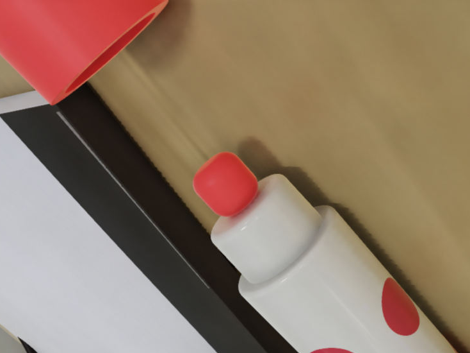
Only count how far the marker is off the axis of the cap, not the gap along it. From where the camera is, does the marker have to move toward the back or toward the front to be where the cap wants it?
front
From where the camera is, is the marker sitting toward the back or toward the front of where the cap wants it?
back
